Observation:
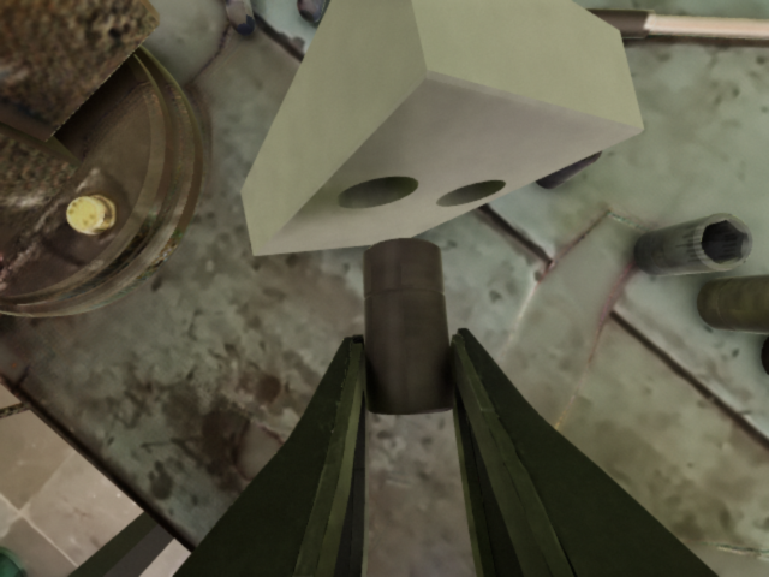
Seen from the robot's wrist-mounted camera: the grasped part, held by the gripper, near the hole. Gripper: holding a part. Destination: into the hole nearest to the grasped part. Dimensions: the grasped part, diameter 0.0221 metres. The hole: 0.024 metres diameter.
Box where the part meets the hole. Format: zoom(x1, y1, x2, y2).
zoom(200, 160, 560, 520)
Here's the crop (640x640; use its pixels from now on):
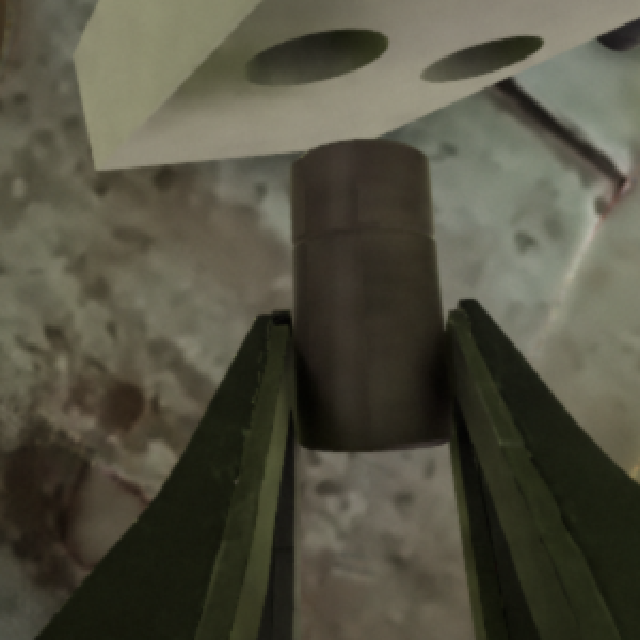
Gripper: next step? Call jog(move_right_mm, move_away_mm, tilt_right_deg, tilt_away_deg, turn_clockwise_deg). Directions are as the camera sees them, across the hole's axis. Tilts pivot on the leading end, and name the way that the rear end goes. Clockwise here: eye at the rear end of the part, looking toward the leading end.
jog(-3.3, 0.0, 9, 13, 0)
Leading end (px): [358, 163]
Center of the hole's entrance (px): [315, 60]
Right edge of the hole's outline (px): [389, 43]
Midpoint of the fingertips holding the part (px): [368, 335]
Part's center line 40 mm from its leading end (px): [374, 425]
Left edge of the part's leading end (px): [289, 168]
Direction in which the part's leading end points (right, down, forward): [-0.04, -0.97, 0.25]
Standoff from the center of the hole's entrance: 1.8 cm
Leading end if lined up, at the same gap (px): [338, 167]
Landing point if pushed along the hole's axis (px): [335, 55]
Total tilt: 15°
